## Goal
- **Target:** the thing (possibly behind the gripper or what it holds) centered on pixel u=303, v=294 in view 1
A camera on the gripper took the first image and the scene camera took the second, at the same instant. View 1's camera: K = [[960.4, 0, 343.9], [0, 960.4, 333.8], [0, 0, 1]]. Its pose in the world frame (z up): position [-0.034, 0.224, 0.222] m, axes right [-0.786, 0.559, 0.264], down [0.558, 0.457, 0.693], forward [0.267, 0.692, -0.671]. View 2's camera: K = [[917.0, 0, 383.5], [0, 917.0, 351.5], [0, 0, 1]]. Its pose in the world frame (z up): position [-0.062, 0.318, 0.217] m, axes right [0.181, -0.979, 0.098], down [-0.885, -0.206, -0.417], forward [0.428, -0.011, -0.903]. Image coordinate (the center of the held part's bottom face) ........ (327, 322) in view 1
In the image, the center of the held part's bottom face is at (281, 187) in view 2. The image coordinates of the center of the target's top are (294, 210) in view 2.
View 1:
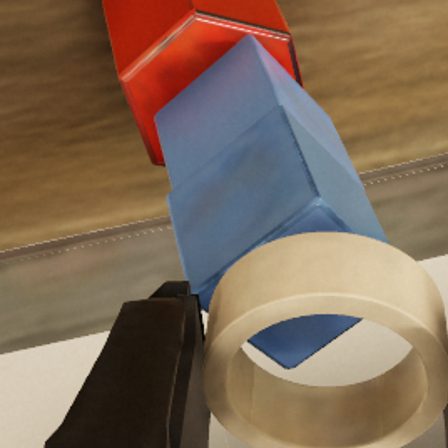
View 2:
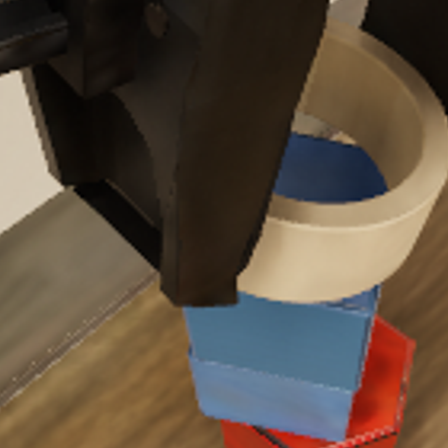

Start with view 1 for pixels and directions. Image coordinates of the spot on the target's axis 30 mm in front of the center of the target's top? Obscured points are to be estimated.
(348, 421)
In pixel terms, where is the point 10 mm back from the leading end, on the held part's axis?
(326, 364)
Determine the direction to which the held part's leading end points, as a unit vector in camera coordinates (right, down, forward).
[-0.01, -0.70, 0.71]
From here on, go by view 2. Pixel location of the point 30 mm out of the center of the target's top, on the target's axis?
(297, 71)
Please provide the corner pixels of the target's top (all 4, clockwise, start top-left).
(222, 112), (409, 152), (373, 316), (168, 273)
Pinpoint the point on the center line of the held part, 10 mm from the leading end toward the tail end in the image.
(296, 136)
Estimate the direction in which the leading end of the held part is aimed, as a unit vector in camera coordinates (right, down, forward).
[-0.29, 0.54, 0.79]
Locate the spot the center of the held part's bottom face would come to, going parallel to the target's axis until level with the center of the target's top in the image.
(281, 217)
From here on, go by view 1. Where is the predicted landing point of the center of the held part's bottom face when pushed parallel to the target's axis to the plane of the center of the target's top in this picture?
(316, 293)
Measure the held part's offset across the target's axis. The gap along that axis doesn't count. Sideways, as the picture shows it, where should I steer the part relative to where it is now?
Further left
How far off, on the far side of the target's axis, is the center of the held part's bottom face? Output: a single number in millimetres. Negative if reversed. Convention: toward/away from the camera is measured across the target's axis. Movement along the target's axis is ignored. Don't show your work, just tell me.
0.8
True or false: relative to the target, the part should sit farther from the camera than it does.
False
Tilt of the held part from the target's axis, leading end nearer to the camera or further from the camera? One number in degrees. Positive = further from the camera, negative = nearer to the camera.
5
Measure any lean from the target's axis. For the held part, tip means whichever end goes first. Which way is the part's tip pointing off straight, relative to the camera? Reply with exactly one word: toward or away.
away
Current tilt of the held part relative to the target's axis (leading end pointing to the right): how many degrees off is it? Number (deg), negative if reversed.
14
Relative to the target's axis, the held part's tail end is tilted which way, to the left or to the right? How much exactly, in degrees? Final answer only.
14 degrees left
